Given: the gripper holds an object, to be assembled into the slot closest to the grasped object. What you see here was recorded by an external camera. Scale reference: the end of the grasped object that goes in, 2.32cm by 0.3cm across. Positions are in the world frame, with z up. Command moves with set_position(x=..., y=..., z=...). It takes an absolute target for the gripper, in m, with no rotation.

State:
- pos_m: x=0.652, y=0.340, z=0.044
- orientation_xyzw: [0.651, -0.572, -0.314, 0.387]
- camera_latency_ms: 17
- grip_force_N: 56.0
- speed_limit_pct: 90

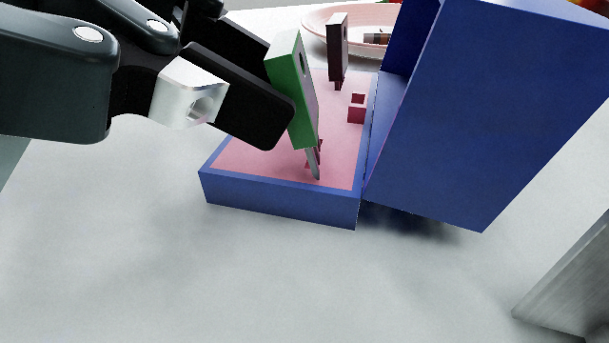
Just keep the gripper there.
set_position(x=0.652, y=0.340, z=0.044)
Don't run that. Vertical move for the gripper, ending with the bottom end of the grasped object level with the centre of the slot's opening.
set_position(x=0.652, y=0.340, z=0.043)
